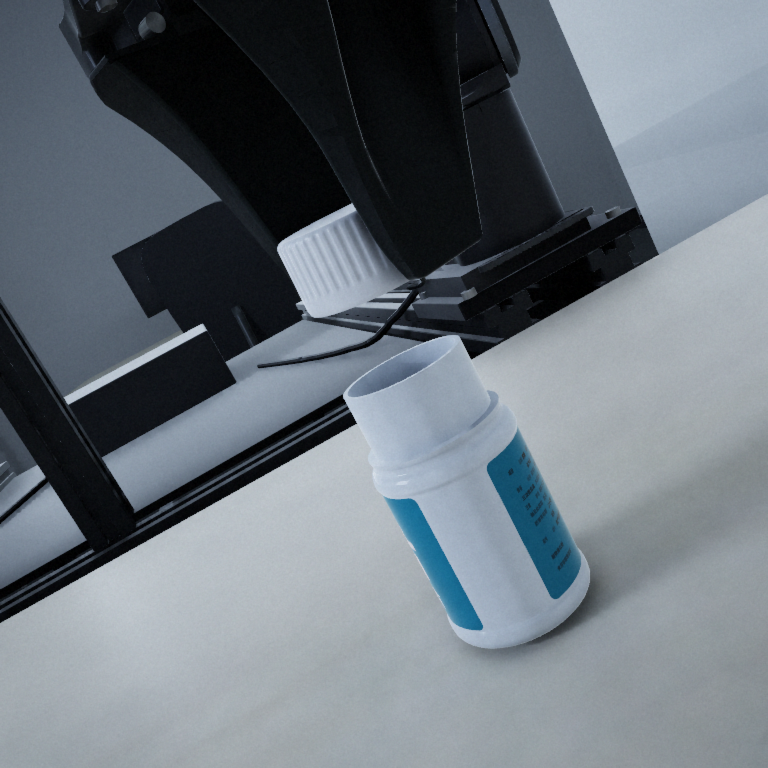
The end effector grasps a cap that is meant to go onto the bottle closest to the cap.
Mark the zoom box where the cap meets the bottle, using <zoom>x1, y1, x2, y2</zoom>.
<zoom>250, 170, 580, 500</zoom>
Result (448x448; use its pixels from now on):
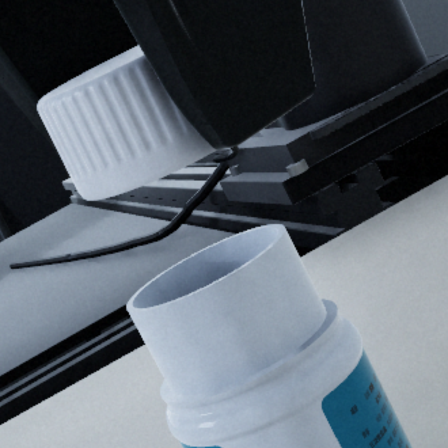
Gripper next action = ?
Tilt the cap's top 3° away from the camera, pivoting on its lower end. Shift the cap 5 mm left and 3 mm towards the camera. Then guide it straight on.
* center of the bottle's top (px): (204, 266)
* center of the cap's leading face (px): (175, 152)
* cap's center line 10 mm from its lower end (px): (149, 99)
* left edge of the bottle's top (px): (125, 307)
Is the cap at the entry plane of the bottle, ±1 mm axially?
no
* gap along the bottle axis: 20 mm
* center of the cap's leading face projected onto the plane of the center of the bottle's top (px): (226, 252)
